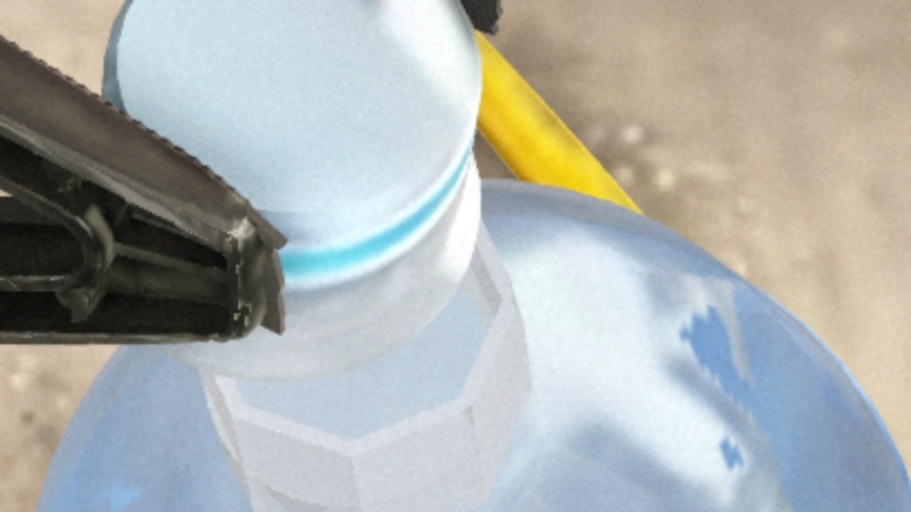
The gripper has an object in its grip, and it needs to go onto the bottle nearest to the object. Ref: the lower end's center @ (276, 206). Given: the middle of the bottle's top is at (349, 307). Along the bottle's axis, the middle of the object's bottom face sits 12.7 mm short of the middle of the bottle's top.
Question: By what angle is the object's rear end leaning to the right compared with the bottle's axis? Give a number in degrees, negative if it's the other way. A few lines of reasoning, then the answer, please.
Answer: Lower end at (276, 206)
20 mm back along its center line: (293, 85)
If it were straight, that would be at (254, 93)
The difference has a component of 40.6 px to the right
At about 12.41 px/mm, that's 40.6 / 12.41 = 3.3 mm
Its rear end leans asin(3.3 / 20) = 9° that way, so its lower end points to the left
Answer: 9
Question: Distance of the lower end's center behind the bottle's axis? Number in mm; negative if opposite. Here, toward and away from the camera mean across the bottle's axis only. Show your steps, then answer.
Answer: Lower end at (276, 206), bottle at (349, 307)
Gap along the axis ≈ 12.7 mm
Pushed straight on, it lands at (290, 274)
Its miss has a component of 42.6 px away from the viewer
Scale that way ≈ 10.44 px/mm
Offset = 42.6 / 10.44 = 4.1 mm
Answer: 4.1
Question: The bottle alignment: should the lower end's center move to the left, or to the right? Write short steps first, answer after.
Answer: Lower end at (276, 206), bottle at (349, 307)
Gap along the axis ≈ 12.7 mm
Pushed straight on, it lands at (290, 274)
Its miss has a component of 52.4 px to the left
Scale that way ≈ 11.71 px/mm
Offset = 52.4 / 11.71 = 4.5 mm
Answer: Right
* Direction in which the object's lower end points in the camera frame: [-0.04, 0.49, 0.87]
